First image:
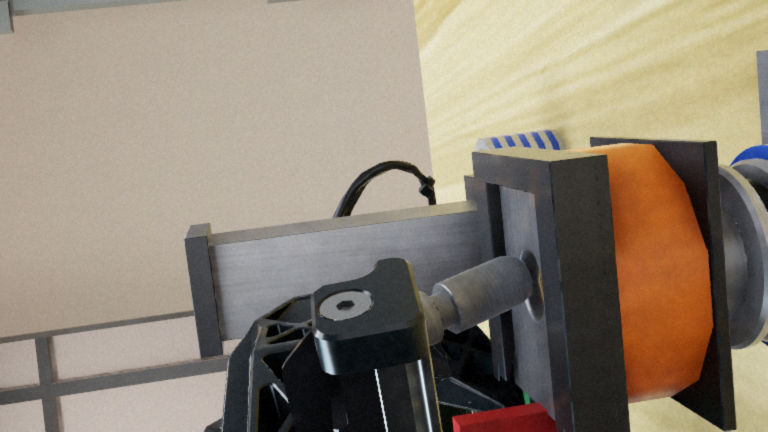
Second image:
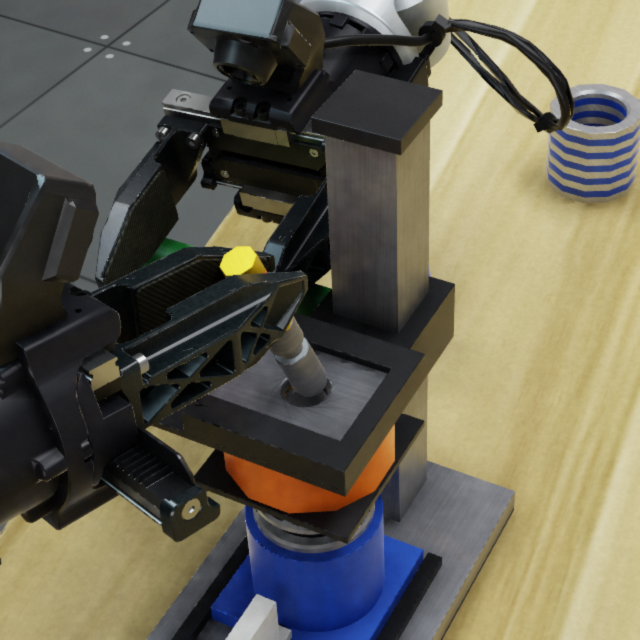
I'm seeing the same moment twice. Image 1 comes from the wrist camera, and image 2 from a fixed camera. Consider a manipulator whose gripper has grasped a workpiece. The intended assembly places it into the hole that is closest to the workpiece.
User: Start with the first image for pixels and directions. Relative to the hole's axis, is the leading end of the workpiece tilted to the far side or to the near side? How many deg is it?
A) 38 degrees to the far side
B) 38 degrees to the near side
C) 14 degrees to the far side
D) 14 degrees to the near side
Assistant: C
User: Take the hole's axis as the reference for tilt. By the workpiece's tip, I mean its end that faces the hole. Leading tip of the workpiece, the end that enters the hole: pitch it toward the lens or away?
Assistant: Toward the lens
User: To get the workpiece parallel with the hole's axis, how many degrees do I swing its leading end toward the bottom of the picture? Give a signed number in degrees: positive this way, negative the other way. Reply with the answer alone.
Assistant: 14
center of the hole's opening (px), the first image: (531, 285)
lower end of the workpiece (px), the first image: (519, 276)
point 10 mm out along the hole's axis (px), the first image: (489, 291)
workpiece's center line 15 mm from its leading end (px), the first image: (465, 300)
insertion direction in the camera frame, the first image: [0.98, -0.13, 0.15]
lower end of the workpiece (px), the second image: (312, 384)
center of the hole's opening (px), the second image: (305, 388)
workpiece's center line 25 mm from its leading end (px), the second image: (286, 340)
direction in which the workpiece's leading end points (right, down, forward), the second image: [0.33, 0.59, 0.73]
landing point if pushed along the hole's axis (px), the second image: (312, 389)
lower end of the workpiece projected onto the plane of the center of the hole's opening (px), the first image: (529, 274)
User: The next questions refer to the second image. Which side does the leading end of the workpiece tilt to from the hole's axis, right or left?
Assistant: right
